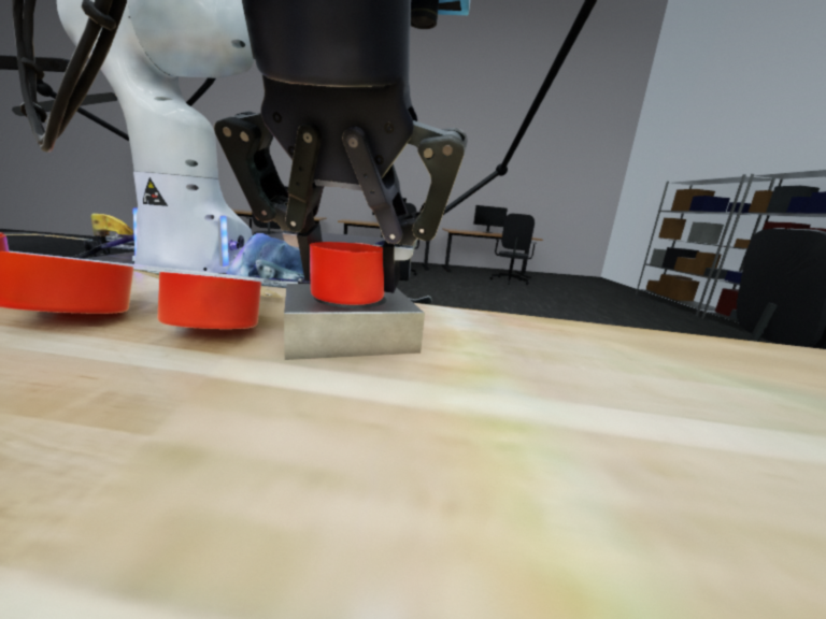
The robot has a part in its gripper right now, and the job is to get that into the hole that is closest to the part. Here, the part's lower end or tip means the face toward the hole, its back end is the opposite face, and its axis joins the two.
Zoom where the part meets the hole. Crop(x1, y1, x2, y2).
crop(250, 200, 420, 370)
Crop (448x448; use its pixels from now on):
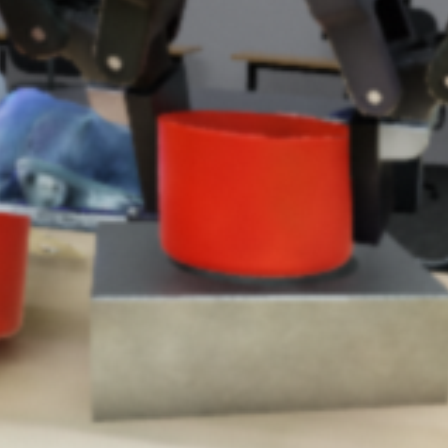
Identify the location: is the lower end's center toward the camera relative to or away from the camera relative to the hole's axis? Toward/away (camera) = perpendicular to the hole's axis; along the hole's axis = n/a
toward
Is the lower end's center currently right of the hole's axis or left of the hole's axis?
left
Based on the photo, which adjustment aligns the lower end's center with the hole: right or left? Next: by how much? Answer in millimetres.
2 mm right
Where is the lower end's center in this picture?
[257, 254]
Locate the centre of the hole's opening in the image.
[265, 258]
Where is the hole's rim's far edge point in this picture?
[265, 236]
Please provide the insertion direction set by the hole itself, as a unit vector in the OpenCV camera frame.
[-0.09, 0.96, 0.28]
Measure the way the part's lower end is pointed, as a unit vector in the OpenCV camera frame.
[-0.10, 0.96, 0.27]
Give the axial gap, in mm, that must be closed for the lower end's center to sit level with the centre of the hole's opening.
4 mm
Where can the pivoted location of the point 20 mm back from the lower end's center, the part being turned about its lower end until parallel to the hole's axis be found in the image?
[260, 181]
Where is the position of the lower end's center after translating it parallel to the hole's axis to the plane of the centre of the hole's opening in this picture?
[257, 267]
